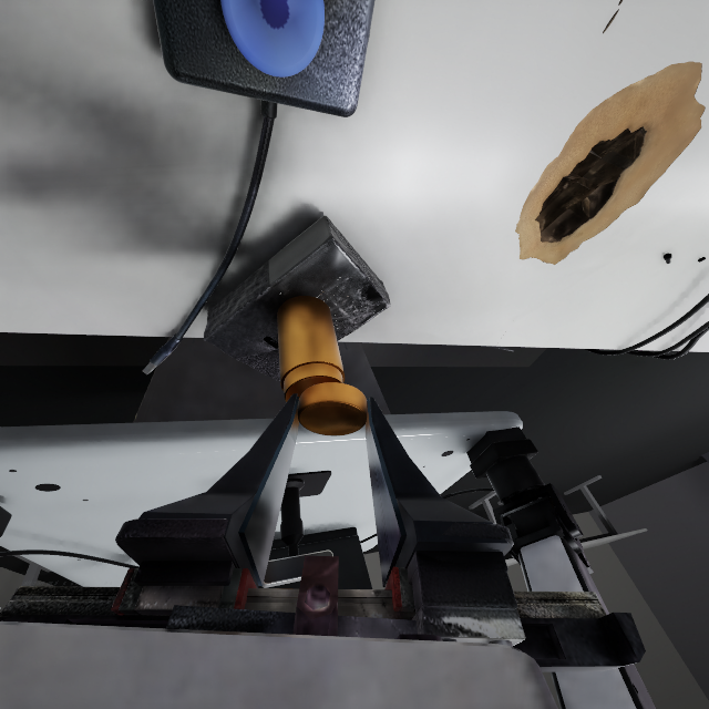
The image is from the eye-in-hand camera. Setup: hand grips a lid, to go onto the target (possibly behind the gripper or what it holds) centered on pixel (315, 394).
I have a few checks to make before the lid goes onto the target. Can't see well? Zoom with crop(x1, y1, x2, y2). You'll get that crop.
crop(250, 310, 400, 460)
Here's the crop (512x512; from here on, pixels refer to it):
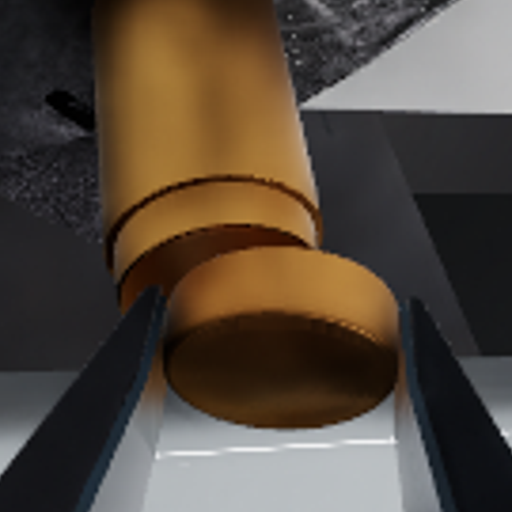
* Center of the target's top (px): (222, 287)
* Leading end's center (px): (284, 314)
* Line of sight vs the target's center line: 56 deg
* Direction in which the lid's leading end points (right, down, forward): [0.00, -0.74, 0.67]
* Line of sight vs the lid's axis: 57 deg
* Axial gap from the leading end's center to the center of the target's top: 5.8 mm
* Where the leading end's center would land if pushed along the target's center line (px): (278, 282)
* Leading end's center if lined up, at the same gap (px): (226, 320)
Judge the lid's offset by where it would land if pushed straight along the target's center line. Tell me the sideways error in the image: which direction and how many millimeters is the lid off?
Right, 8.4 mm
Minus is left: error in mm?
8.4 mm
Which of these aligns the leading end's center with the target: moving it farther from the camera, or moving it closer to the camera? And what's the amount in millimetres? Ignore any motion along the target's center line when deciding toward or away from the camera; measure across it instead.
Closer, 1.1 mm
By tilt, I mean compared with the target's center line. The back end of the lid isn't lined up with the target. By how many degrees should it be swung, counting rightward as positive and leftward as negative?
+11°
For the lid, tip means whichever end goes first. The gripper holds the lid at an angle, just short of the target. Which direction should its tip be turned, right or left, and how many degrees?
Left, 11 degrees
